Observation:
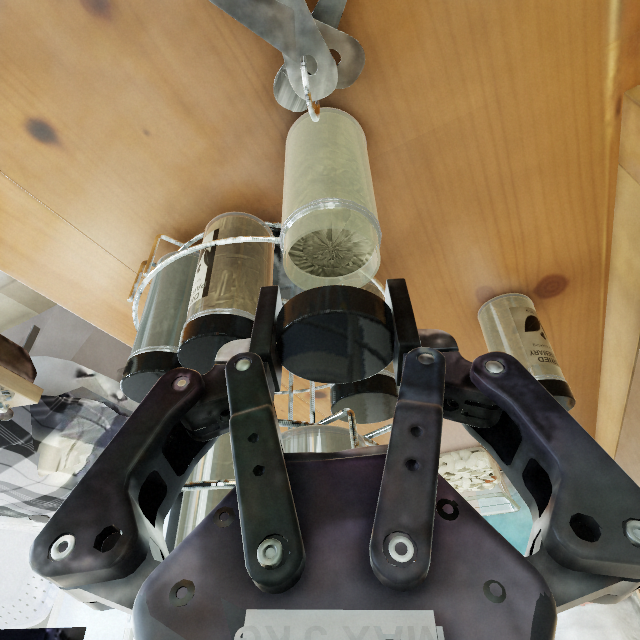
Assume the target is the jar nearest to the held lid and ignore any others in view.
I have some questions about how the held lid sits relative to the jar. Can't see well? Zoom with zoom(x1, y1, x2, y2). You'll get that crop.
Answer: zoom(240, 200, 470, 430)
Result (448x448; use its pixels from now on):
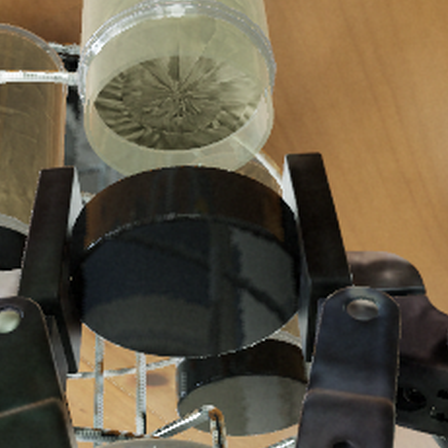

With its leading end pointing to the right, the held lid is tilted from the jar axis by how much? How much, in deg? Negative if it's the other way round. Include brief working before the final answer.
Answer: Leading end at (185, 245)
10 mm back along its center line: (186, 286)
If it were straight, that would be at (187, 288)
The difference has a component of 0.9 px to the left
At about 5.28 px/mm, that's 0.9 / 5.28 = 0.2 mm
Its tail end leans asin(0.2 / 10) = 1° that way, so its leading end points to the right
Answer: 1

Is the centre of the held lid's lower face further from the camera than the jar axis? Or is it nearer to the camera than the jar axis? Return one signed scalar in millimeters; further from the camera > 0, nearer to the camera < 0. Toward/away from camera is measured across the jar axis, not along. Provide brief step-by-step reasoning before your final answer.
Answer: Leading end at (185, 245), jar at (178, 124)
Gap along the axis ≈ 27.6 mm
Pushed straight on, it lands at (179, 143)
Its miss has a component of 18.9 px further from the camera
Scale that way ≈ 3.23 px/mm
Offset = 18.9 / 3.23 = 5.9 mm
Answer: 5.9

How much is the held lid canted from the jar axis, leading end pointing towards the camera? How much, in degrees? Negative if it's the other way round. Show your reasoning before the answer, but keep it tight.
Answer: If it were straight, the held lid would be seen about 54° from end-on
It's seen about 51° from end-on
Its tail end leans 54 - 51 = 3° nearer to the camera, so its leading end points further from the camera
Answer: -3
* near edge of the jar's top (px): (174, 49)
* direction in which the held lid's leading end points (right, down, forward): [0.00, -0.76, 0.65]
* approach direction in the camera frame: [-0.02, -0.80, 0.60]
